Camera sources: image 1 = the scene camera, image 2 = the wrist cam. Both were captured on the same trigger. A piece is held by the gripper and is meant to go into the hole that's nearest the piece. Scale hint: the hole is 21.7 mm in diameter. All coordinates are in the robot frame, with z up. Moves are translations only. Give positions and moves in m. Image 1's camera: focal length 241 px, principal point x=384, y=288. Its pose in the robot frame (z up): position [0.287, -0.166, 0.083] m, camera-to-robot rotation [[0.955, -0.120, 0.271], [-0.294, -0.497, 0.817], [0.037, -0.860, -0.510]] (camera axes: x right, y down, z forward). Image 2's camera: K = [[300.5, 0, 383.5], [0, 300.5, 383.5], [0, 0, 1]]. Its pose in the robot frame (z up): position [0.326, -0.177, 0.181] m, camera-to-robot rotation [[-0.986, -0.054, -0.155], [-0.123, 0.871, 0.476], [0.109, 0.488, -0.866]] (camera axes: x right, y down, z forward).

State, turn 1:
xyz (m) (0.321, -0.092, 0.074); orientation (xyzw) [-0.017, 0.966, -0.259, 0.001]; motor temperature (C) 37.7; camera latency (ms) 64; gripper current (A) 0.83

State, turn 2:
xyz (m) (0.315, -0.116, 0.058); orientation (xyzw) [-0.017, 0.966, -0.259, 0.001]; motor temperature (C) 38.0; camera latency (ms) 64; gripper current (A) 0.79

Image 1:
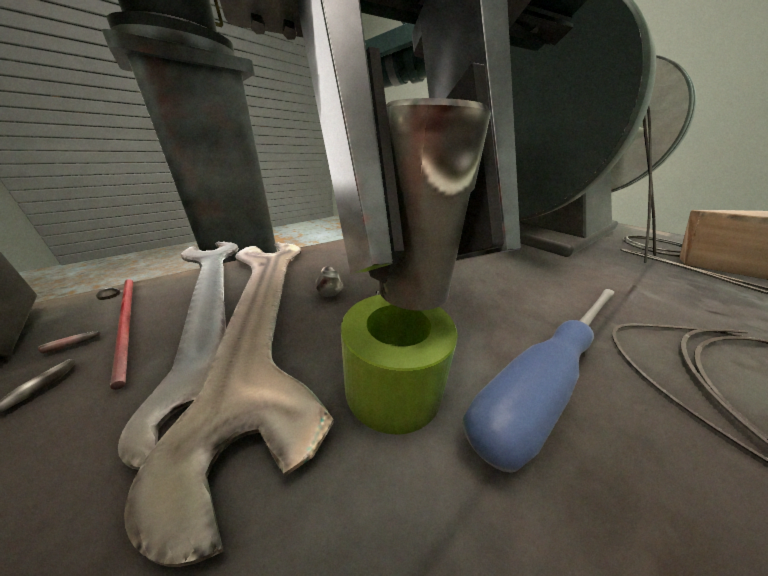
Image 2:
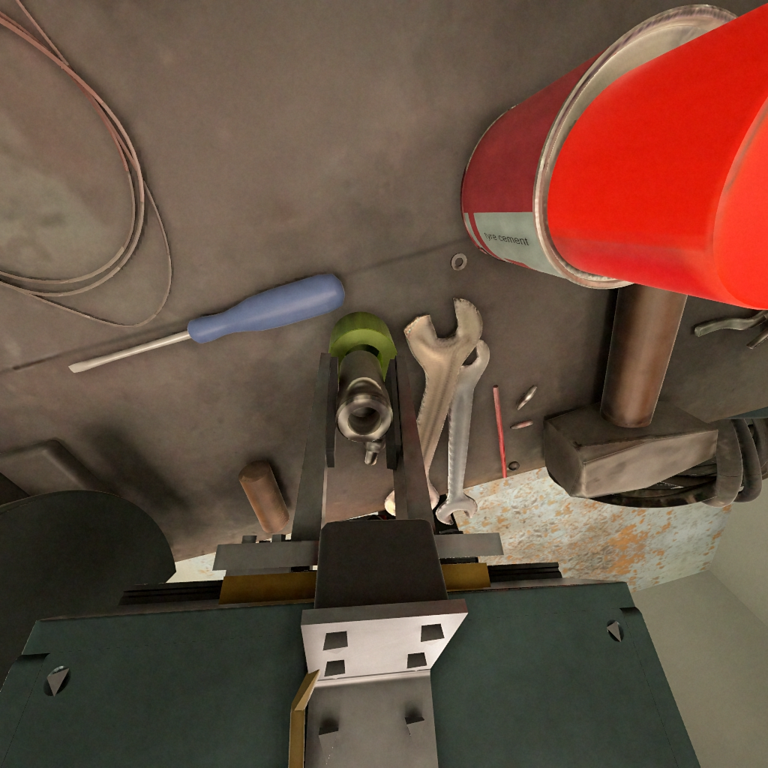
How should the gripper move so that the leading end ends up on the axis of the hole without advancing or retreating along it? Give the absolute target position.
(0.313, -0.113, 0.058)
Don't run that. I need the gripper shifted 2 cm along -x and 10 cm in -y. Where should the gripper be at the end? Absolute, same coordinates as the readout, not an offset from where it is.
(0.295, -0.216, 0.058)
